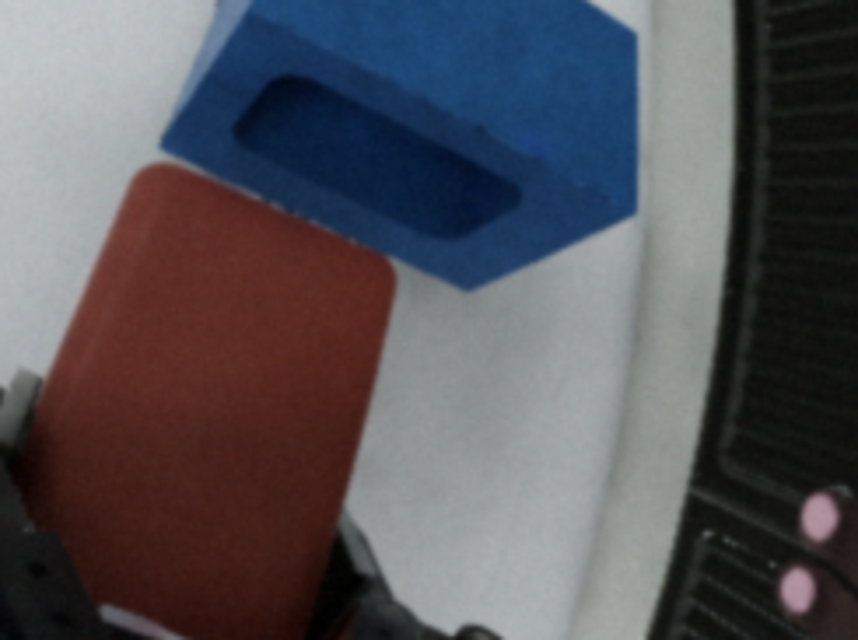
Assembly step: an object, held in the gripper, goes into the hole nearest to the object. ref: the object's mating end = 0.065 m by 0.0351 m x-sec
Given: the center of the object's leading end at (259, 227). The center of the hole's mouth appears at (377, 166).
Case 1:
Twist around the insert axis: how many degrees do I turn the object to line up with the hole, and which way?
2°, clockwise

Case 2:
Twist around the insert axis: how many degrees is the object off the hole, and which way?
2°, counterclockwise

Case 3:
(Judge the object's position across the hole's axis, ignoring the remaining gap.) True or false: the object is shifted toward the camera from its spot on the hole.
False

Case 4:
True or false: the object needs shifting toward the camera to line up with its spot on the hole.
True

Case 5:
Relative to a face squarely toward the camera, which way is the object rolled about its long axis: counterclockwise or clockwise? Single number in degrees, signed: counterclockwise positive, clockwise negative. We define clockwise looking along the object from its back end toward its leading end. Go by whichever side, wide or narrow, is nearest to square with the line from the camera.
-13

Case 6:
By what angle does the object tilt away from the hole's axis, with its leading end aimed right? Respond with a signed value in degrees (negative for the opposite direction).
-1

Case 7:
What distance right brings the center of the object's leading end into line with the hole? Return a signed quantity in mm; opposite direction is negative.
+22.6

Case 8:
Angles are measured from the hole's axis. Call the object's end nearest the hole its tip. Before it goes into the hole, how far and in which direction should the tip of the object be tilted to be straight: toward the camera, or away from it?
2° toward the camera

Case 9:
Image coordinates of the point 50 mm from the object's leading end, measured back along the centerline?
(192, 428)

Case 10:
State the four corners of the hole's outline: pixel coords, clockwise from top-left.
(282, 64), (537, 196), (447, 246), (222, 138)

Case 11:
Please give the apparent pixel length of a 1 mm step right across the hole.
4.2

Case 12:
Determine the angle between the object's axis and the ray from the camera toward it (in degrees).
63°

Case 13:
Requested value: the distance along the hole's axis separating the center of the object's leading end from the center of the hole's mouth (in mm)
20.1 mm

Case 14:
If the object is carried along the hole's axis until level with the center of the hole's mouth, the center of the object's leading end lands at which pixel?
(282, 156)
